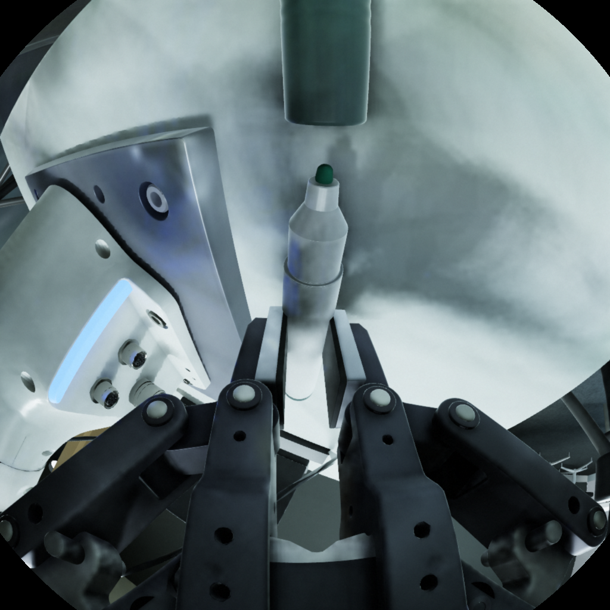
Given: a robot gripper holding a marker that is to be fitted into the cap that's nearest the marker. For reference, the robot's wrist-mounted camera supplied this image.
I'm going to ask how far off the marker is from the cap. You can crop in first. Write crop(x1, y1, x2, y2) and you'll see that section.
crop(280, 90, 460, 270)
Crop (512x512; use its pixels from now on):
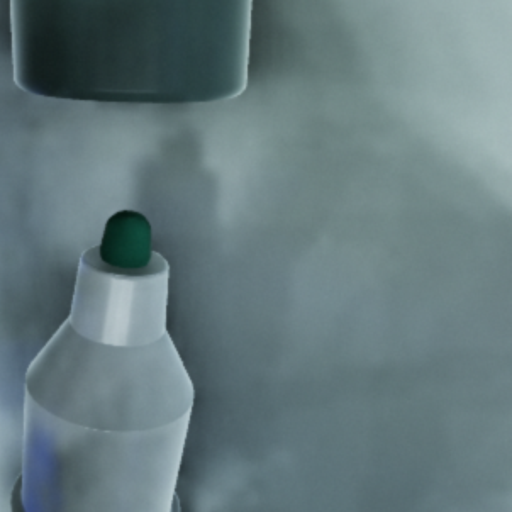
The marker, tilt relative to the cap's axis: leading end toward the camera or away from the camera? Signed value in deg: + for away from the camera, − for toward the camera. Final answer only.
0
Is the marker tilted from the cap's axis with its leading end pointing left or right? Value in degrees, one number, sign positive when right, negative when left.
5
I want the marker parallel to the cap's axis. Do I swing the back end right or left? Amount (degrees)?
right, 5 degrees
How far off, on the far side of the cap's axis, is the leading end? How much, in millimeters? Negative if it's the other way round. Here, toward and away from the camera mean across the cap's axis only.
-2.7
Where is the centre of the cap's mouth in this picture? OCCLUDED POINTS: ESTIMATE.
[130, 83]
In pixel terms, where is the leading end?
[130, 212]
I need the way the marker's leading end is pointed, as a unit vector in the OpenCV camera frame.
[0.07, -0.63, -0.77]
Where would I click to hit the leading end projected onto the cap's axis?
[128, 201]
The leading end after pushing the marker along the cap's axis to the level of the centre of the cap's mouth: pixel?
[132, 89]
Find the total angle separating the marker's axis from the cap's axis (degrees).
5 degrees
